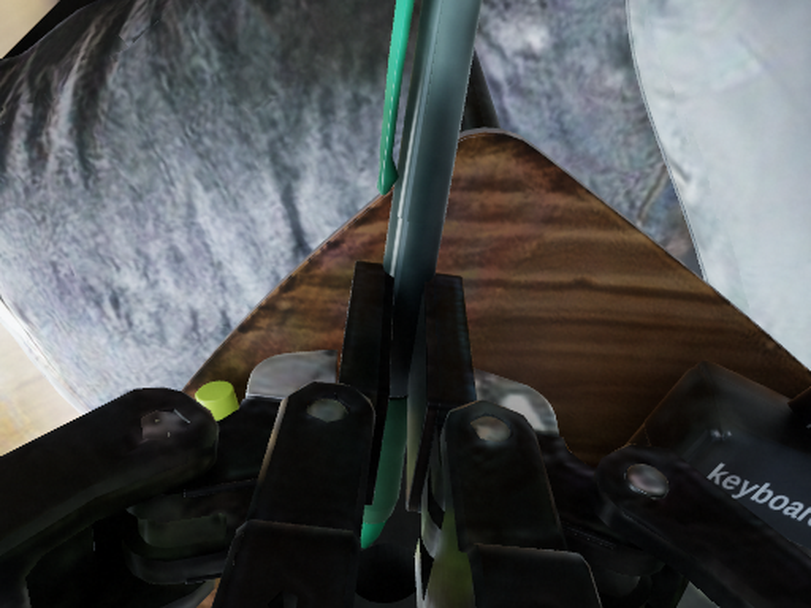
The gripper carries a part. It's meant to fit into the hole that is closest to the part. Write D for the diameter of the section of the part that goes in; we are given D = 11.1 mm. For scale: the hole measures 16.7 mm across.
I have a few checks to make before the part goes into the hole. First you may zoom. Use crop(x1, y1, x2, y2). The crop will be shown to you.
crop(270, 428, 450, 608)
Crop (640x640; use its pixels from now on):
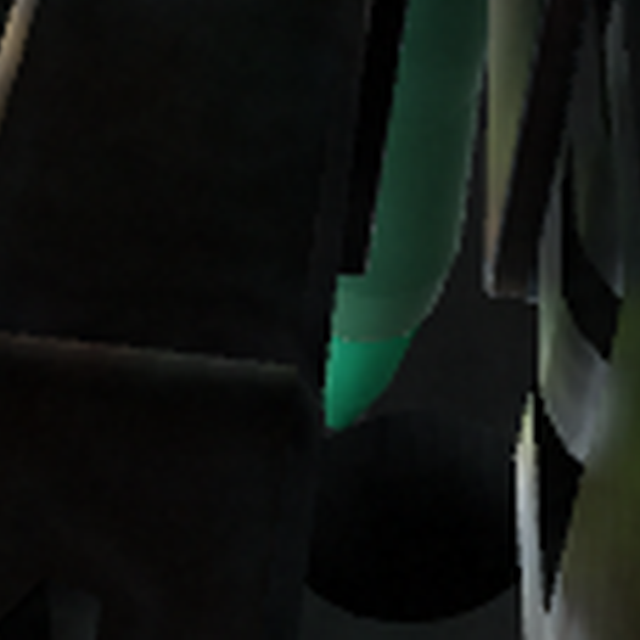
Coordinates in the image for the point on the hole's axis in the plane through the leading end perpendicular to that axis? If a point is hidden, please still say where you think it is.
(411, 483)
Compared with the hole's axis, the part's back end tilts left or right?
Right
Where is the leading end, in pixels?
(337, 417)
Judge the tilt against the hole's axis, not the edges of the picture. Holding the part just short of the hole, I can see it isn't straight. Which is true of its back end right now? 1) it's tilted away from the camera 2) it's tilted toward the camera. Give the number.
2
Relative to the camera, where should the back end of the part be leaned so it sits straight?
Away from the camera
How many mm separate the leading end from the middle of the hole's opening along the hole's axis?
2.4 mm
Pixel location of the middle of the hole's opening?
(412, 512)
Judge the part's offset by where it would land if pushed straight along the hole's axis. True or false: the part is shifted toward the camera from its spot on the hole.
False
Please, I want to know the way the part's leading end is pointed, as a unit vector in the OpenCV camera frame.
[-0.14, 0.85, 0.51]
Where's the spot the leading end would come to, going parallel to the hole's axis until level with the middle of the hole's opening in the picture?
(339, 445)
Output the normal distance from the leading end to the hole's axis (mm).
7.3 mm
